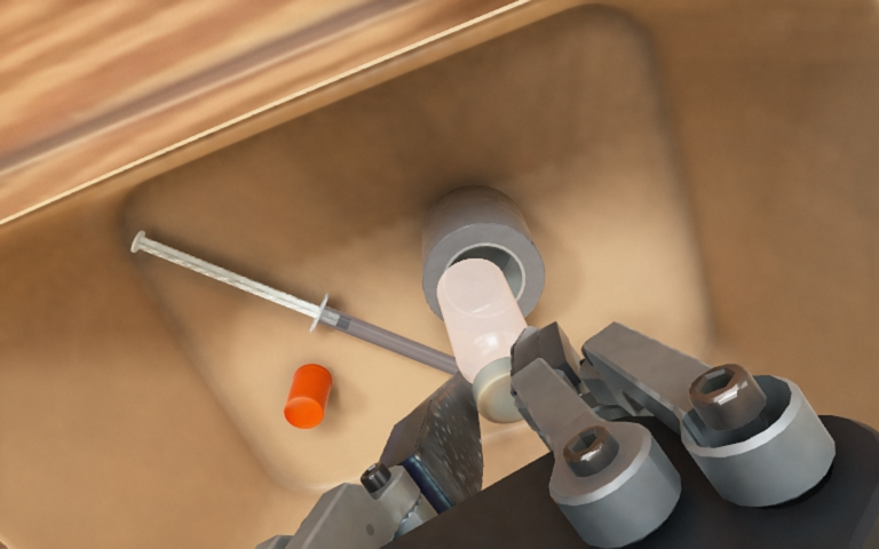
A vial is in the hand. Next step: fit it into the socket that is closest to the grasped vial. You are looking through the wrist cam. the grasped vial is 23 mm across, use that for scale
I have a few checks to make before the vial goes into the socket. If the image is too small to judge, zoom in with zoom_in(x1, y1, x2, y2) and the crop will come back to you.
zoom_in(350, 190, 580, 420)
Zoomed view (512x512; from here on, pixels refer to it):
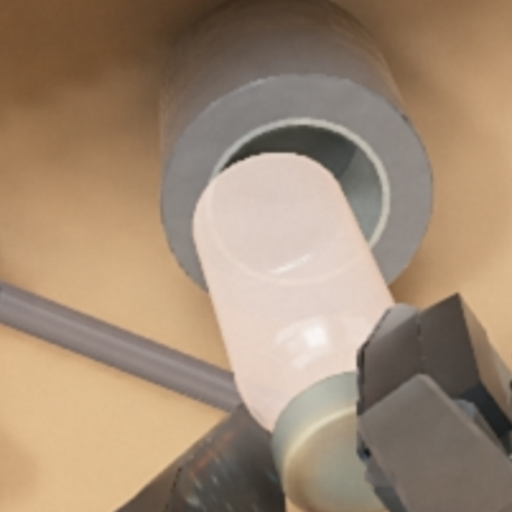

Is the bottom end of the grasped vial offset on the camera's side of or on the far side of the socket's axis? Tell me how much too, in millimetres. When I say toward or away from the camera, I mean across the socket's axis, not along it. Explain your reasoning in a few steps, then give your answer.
Leading end at (266, 212), socket at (297, 204)
Gap along the axis ≈ 4.0 mm
Pushed straight in, it lands at (264, 200)
Its miss has a component of 9.8 px towards the camera
Scale that way ≈ 5.89 px/mm
Offset = 9.8 / 5.89 = 1.7 mm
So: Camera's side, 1.7 mm

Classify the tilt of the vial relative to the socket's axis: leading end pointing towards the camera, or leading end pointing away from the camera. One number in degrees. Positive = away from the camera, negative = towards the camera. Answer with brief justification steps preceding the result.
If it were straight, the vial would be seen about 27° from end-on
It's seen about 38° from end-on
Its rear end leans 38 - 27 = 11° away from the camera, so its leading end points towards the camera
So: -11

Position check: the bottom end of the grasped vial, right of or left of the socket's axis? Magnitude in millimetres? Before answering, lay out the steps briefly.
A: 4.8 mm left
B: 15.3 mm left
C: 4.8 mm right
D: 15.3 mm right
Leading end at (266, 212), socket at (297, 204)
Gap along the axis ≈ 4.0 mm
Pushed straight in, it lands at (264, 200)
Its miss has a component of 31.7 px left
Scale that way ≈ 6.58 px/mm
Offset = 31.7 / 6.58 = 4.8 mm
So: A

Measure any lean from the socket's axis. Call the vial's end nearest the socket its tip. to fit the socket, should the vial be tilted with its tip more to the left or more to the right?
right

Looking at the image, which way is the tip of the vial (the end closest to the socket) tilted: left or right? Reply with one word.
left
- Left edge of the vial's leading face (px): (192, 232)
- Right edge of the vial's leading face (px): (340, 192)
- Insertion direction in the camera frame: [-0.03, -0.43, 0.90]
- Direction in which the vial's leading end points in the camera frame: [-0.18, -0.57, 0.80]
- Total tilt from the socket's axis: 13°
